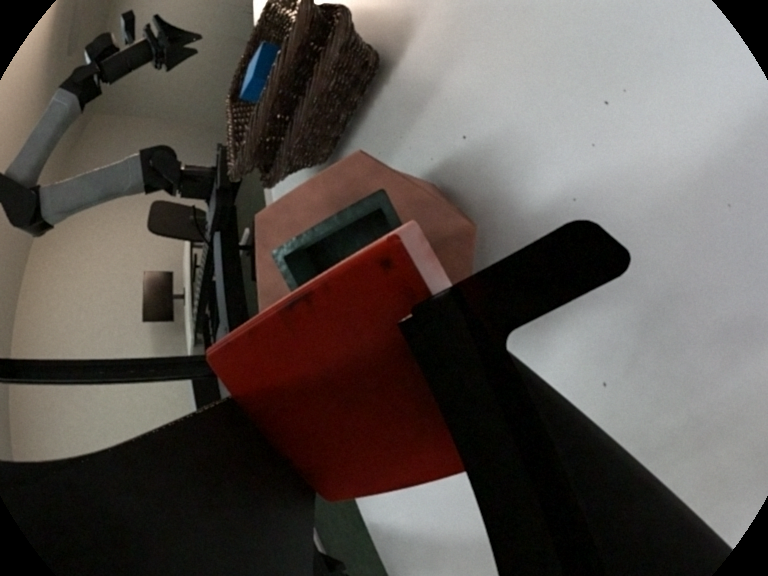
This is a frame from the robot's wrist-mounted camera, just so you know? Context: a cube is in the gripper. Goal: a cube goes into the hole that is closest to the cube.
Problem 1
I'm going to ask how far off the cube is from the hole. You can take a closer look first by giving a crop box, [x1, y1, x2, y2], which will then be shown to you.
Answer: [230, 170, 570, 510]
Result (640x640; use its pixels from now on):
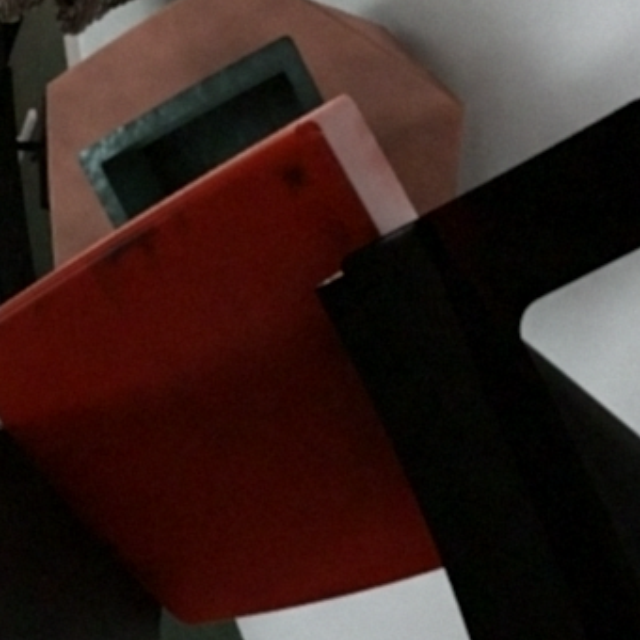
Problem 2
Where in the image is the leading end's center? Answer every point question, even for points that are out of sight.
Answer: x=296, y=285
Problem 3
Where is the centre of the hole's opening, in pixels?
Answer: x=234, y=213
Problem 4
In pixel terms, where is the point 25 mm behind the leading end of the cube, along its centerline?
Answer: x=270, y=350
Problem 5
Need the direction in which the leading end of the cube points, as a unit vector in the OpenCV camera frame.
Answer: [0.16, -0.26, 0.95]
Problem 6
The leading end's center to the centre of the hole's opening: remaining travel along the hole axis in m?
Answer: 0.0290 m
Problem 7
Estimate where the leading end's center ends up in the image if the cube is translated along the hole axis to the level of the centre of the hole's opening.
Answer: x=314, y=238
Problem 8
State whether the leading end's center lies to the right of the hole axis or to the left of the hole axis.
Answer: Right
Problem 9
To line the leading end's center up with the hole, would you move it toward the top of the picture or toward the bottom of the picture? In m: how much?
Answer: Up, 0.0054 m
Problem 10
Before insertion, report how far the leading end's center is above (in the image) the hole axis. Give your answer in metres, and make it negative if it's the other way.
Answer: -0.0054
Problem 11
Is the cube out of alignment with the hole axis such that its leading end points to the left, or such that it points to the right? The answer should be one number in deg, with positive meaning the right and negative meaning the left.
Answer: 0
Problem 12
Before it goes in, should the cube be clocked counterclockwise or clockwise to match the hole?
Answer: clockwise
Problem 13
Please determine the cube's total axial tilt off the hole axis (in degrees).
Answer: 0°
